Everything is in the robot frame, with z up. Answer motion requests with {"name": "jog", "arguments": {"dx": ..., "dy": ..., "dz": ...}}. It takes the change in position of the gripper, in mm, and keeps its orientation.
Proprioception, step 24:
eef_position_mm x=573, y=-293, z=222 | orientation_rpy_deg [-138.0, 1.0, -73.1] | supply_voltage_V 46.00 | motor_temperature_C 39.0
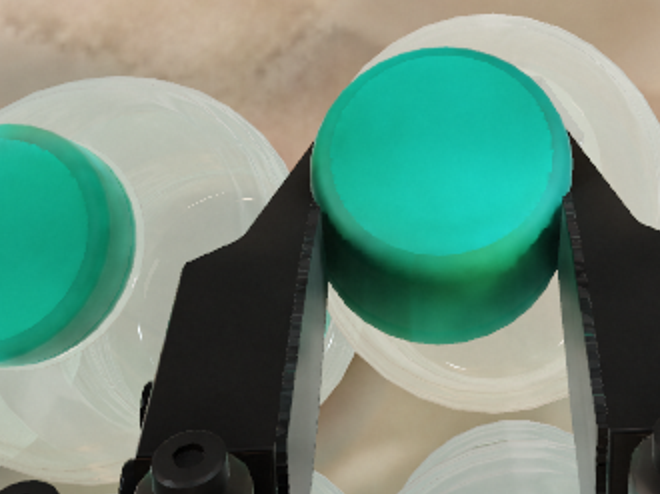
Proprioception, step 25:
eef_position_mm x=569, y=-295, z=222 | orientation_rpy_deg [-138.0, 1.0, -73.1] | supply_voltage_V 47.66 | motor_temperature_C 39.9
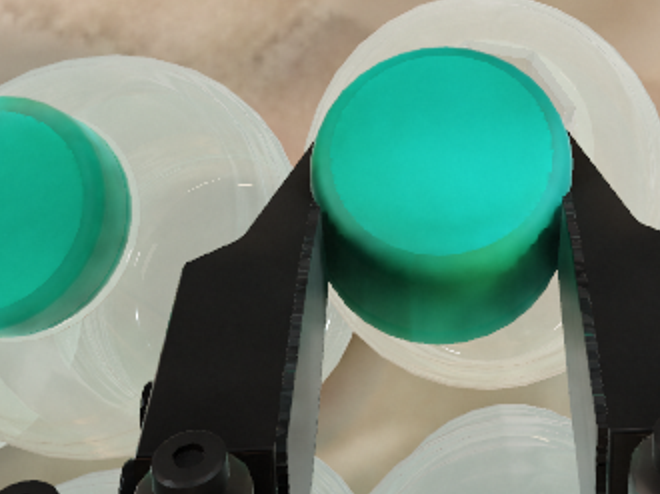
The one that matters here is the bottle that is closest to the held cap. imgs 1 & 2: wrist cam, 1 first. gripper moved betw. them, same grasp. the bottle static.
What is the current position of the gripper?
x=569, y=-295, z=222
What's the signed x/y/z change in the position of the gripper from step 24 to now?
x=-4, y=-2, z=0
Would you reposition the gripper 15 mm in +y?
{"name": "jog", "arguments": {"dx": 0, "dy": 15, "dz": 0}}
